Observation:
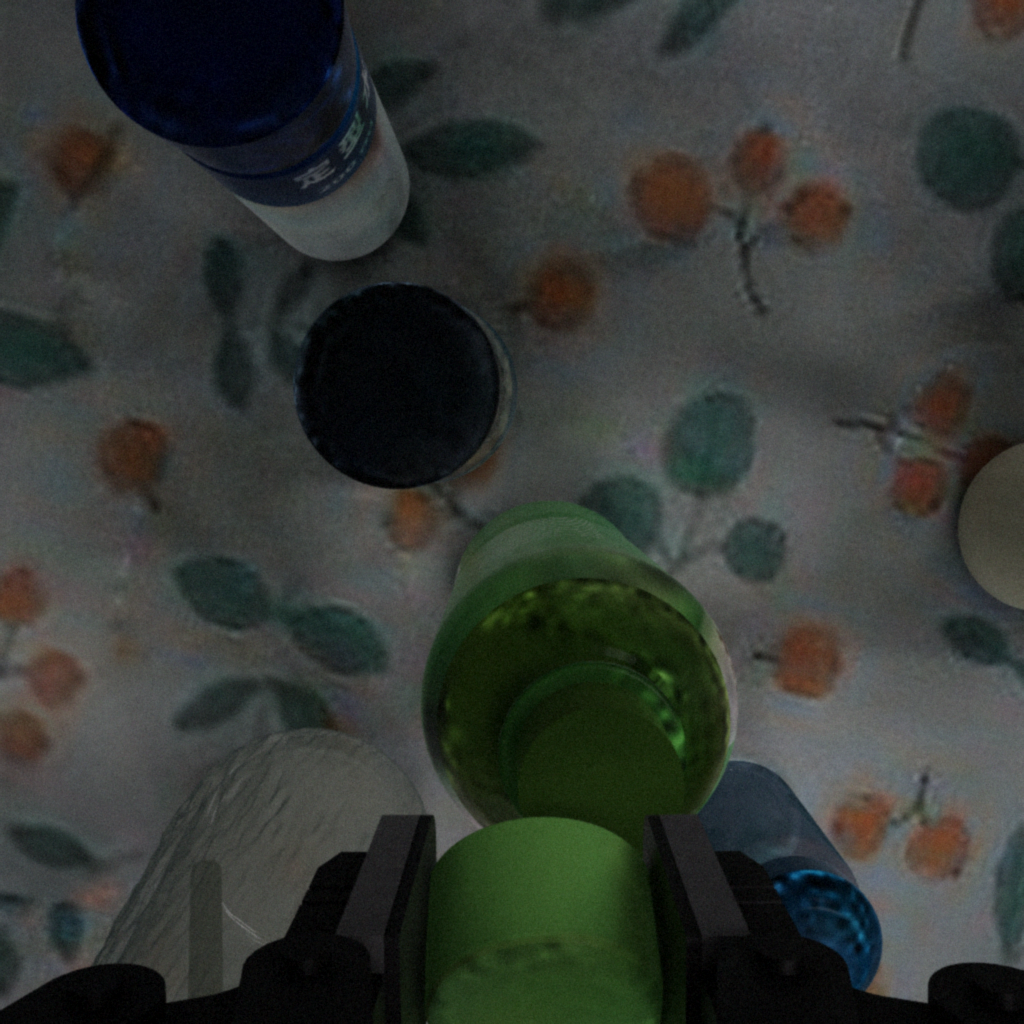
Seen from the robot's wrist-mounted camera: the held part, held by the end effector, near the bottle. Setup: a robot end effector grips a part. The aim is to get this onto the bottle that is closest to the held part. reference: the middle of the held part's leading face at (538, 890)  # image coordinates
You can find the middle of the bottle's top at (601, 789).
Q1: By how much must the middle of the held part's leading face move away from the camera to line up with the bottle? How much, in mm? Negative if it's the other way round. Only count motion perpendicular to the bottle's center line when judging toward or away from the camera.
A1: -2
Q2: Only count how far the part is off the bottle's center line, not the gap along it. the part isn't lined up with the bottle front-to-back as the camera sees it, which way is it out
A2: back, away from the camera
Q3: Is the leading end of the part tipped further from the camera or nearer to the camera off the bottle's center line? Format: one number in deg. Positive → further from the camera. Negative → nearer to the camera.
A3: -29.4
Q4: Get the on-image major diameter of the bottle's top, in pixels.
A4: 167 px
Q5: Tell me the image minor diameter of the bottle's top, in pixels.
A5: 161 px
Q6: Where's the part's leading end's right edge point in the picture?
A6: (650, 878)
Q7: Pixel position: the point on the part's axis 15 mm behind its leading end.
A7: (544, 995)
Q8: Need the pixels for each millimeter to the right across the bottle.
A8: 6.4
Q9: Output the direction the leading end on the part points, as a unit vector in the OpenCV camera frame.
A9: [-0.03, -0.56, 0.83]
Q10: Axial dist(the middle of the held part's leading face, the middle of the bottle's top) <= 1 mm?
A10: no
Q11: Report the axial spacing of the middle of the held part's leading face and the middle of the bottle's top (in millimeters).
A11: 29 mm
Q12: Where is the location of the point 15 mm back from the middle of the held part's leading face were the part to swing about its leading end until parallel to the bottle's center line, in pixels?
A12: (542, 943)
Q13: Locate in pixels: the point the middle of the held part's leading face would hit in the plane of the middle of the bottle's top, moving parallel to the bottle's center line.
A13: (533, 814)
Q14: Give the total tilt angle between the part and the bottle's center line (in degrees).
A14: 29.6°
